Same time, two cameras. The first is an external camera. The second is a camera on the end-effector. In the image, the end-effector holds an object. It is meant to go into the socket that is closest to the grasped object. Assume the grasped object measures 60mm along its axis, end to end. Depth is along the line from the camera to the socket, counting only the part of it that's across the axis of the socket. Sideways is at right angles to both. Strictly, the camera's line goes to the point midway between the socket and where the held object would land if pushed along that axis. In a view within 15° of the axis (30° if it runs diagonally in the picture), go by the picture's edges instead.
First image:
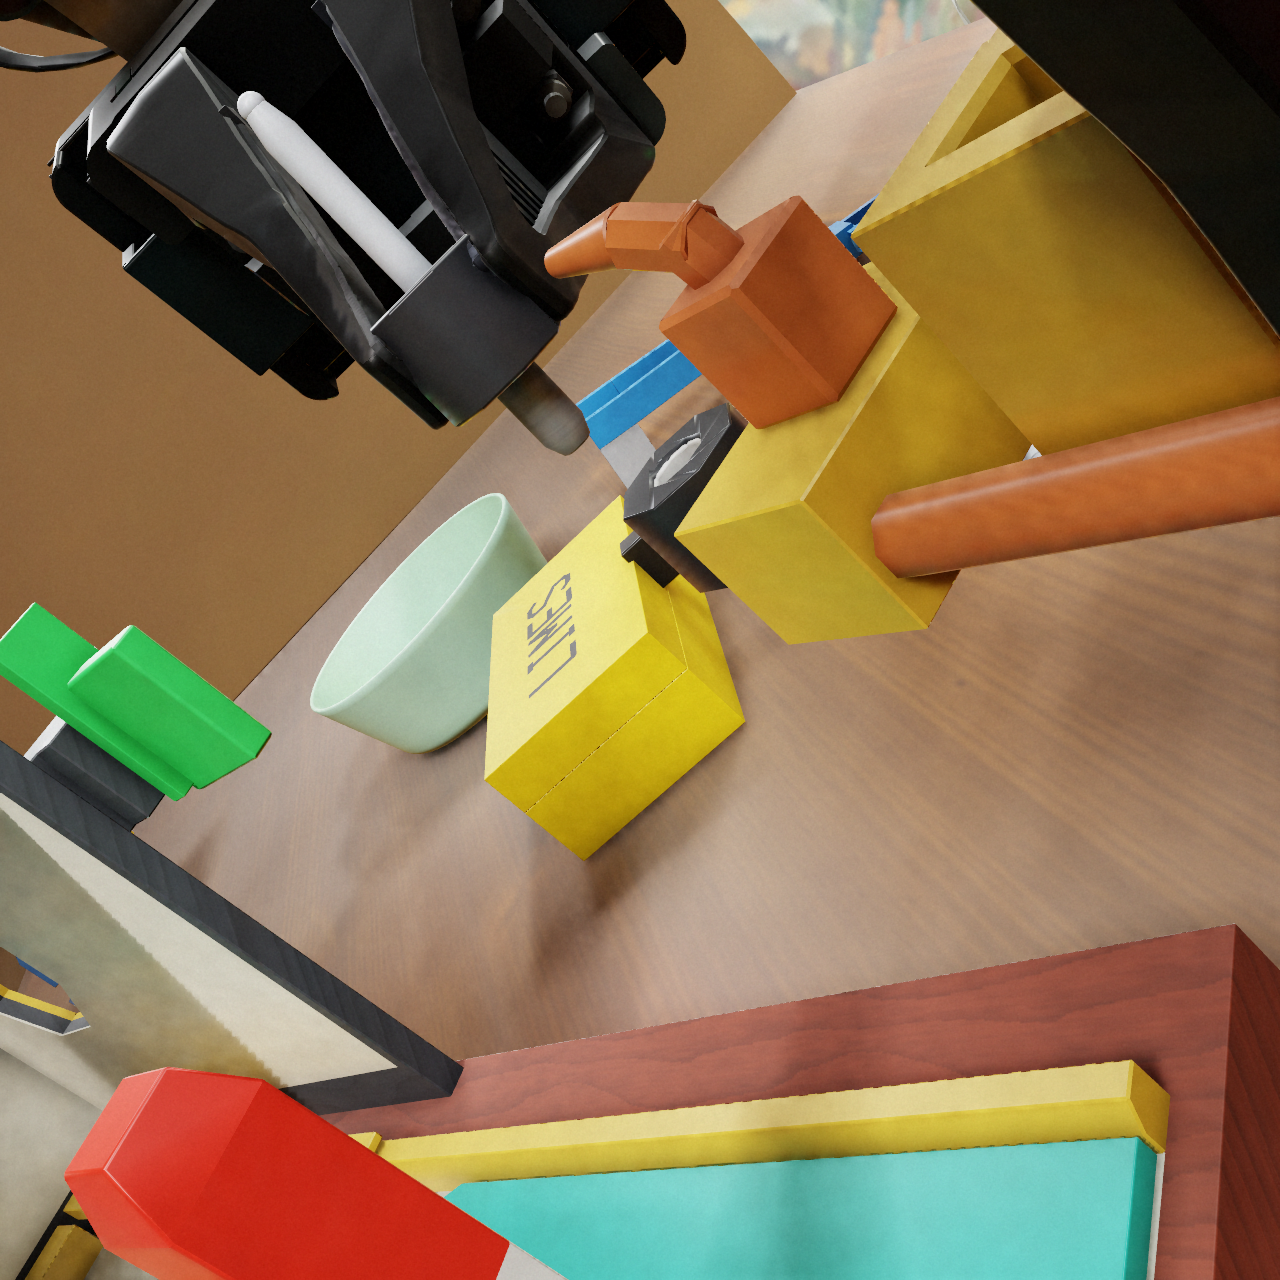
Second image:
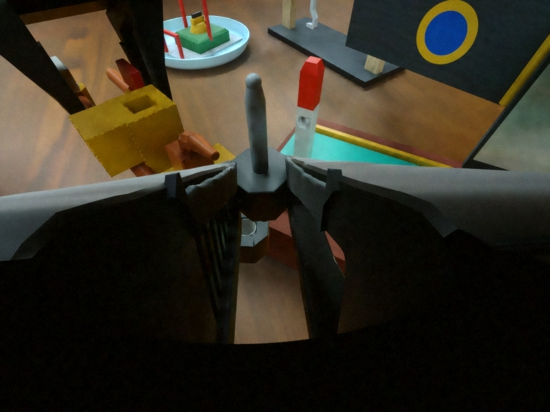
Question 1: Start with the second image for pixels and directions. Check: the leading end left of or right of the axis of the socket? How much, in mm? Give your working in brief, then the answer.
Leading end at (264, 217), socket at (245, 226)
Gap along the axis ≈ 10.2 mm
Pushed straight in, it lands at (265, 230)
Its miss has a component of 18.6 px right
Scale that way ≈ 2.3 px/mm
Offset = 18.6 / 2.3 = 8.1 mm
=> 8.1 mm right
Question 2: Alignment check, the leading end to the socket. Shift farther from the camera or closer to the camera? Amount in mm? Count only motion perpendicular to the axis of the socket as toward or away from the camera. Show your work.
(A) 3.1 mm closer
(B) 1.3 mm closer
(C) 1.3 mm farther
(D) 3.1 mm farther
The second image: leading end at (264, 217), socket at (245, 226)
The first image: leading end at (578, 444), socket at (674, 460)
Let g be the gap along the axis, d the offset away from the second image's camera, and s the offset to the right in the second image
s ≈ 8.1 mm
In the second image it looks 2.6 mm out along the axis: 0.55 g + 0.83 d - 0.05 s = 2.6
In the first image it looks 10.9 mm out along the axis: 0.96 g - 0.28 d + 0.03 s = 10.9
Solving: g = 10.2 mm, d = -3.1 mm
=> D
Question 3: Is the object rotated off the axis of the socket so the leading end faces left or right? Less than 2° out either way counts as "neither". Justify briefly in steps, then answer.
Leading end at (264, 217)
50 mm back along its center line: (256, 114)
If it were straight, that would be at (259, 105)
The difference has a component of 4.6 px left
At about 3.98 px/mm, that's 4.6 / 3.98 = 1.2 mm
Its tail end leans asin(1.2 / 50) = 1° that way, so its leading end points right
=> neither
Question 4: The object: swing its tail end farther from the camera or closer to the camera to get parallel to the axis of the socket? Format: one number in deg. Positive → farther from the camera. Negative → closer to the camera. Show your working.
If it were straight, the object would be seen about 35° from end-on
It's seen about 31° from end-on
Its tail end leans 35 - 31 = 4° closer to the camera, so its leading end points farther from the camera
=> 4
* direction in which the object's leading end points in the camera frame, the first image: [0.68, 0.68, 0.29]
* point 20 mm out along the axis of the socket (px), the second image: (241, 197)
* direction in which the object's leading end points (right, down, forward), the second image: [0.01, 0.54, 0.84]
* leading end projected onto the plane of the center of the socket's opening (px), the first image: (630, 494)
